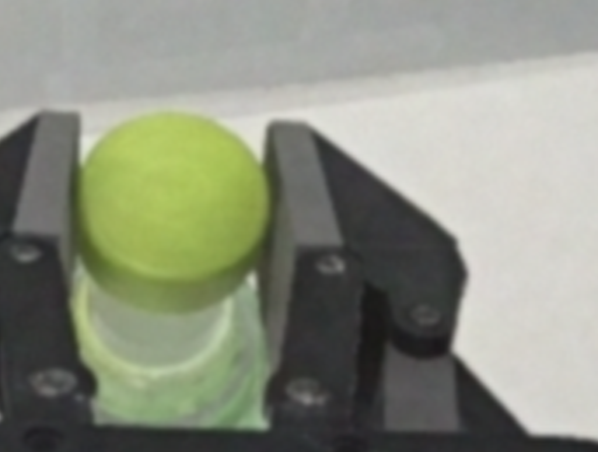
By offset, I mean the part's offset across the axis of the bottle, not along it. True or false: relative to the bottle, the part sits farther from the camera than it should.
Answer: False
